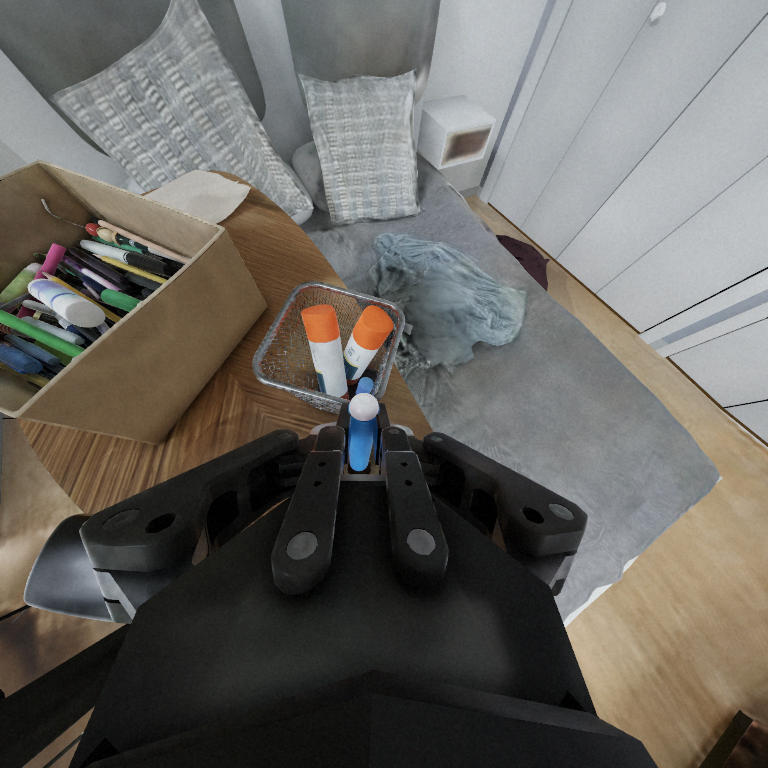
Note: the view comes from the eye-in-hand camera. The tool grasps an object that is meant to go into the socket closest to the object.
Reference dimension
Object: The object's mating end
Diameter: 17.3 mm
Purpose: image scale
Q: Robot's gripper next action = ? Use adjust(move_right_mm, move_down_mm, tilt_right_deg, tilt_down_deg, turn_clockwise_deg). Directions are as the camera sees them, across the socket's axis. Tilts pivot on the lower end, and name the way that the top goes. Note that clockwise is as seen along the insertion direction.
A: adjust(0.1, 4.7, -2, 14, 0)
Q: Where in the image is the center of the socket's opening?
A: (358,467)
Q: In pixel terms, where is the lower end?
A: (359,461)
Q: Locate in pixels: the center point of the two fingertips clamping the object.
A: (363,417)
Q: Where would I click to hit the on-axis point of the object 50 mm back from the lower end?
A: (361,440)
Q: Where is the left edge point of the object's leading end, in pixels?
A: (349,461)
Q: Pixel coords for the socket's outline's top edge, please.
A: (359,454)
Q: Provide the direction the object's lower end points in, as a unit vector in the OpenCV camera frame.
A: [-0.12, 0.60, 0.79]
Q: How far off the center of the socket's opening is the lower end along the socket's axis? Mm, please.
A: Unclear when looking along the axis: probably 0 to 21 mm. A side view would help.
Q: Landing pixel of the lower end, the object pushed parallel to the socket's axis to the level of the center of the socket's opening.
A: (359,461)
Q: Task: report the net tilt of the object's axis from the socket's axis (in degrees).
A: 14°
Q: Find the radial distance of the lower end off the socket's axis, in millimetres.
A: 4.7 mm
